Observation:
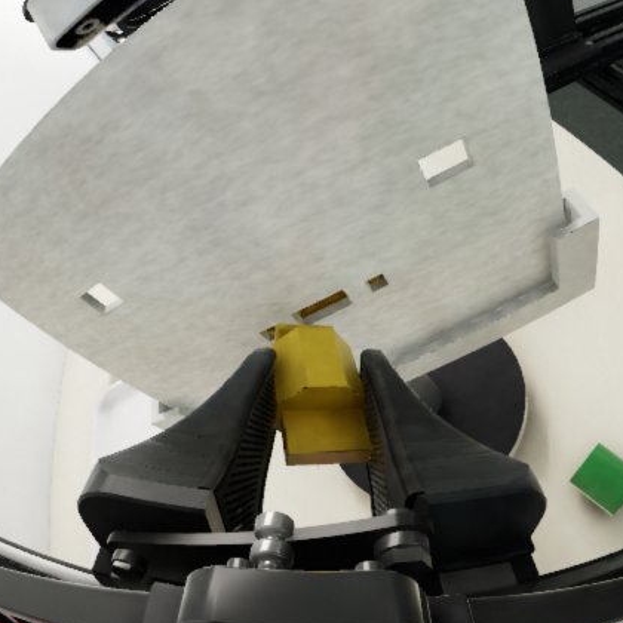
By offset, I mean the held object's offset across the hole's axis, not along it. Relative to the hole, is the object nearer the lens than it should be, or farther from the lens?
Nearer

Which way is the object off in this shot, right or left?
It's off to the left.

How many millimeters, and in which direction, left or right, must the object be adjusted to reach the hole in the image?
7.9 mm, right

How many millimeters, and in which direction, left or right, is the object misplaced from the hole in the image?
7.9 mm, left

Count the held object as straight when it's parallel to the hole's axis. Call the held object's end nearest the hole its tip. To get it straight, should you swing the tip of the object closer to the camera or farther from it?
closer

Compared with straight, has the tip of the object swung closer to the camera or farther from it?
farther

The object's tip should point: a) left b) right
b

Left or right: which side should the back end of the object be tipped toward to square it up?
Left

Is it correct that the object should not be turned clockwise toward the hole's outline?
Yes

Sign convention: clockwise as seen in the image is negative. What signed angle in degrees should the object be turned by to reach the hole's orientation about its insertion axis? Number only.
41

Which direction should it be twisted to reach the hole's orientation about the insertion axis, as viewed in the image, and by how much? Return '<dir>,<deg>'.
counterclockwise,41
